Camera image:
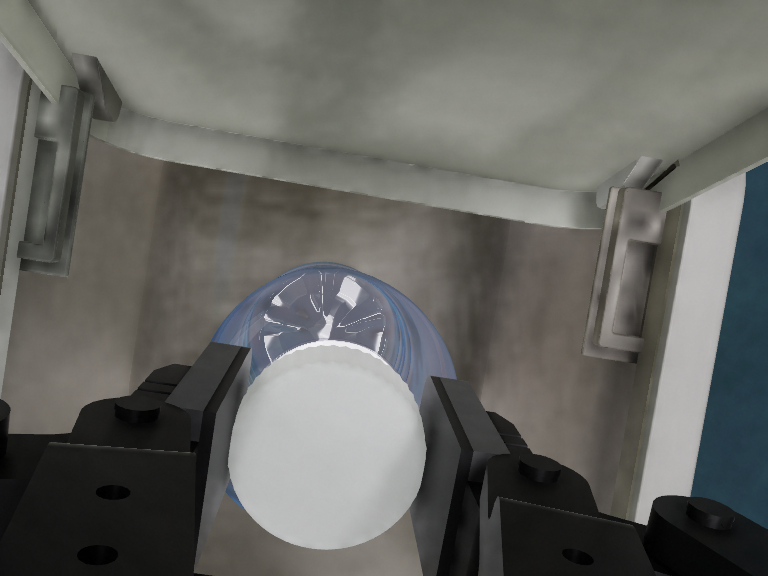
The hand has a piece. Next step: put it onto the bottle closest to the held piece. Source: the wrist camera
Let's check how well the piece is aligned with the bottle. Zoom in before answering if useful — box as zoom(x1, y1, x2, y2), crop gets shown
zoom(150, 236, 490, 576)
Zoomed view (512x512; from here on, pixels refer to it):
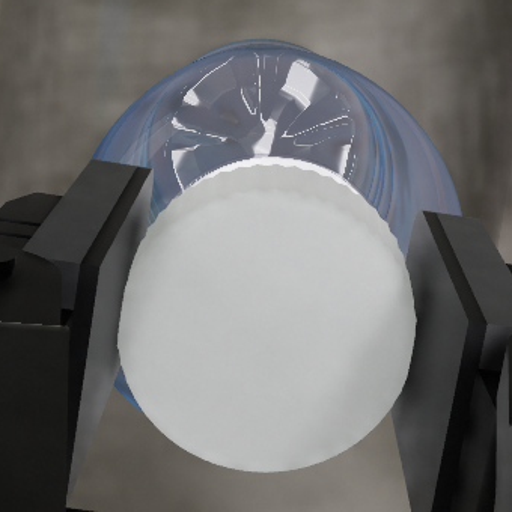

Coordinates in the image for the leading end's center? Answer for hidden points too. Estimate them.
(269, 300)

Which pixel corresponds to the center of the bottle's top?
(270, 282)

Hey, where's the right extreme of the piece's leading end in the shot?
(410, 299)

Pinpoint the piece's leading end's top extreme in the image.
(268, 162)

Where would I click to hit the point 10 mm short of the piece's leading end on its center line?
(267, 335)

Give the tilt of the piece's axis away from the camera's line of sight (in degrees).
21 degrees

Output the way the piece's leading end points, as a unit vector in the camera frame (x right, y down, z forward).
[-0.05, -0.18, 0.98]

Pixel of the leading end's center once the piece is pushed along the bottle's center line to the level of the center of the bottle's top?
(268, 283)

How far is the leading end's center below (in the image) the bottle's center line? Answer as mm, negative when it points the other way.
0

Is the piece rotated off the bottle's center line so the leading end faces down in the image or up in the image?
up

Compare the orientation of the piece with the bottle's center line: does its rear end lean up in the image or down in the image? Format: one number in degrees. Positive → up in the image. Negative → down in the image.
-7

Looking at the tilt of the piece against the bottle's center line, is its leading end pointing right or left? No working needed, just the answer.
right

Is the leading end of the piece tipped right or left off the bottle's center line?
right
